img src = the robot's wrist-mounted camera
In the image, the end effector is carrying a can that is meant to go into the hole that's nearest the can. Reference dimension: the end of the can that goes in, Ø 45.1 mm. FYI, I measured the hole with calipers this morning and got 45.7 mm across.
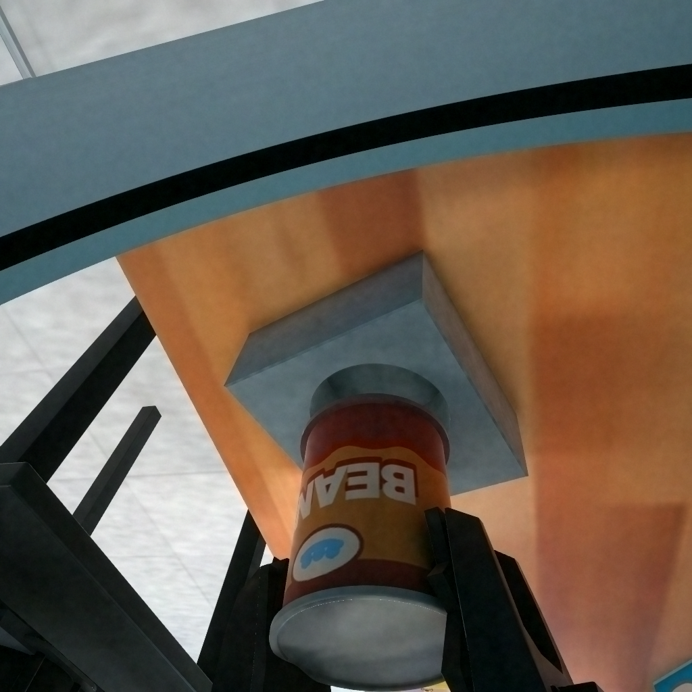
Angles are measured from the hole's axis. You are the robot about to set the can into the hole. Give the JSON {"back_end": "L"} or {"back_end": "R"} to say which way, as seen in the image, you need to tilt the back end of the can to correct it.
{"back_end": "L"}
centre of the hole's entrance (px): [378, 418]
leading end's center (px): [374, 448]
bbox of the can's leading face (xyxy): [301, 393, 449, 495]
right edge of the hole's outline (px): [449, 427]
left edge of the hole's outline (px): [309, 410]
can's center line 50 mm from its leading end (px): [373, 613]
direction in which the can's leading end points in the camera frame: [0.05, -0.59, 0.80]
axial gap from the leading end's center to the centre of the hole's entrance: 12.9 mm
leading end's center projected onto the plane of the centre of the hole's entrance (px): [377, 418]
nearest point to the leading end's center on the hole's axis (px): [375, 448]
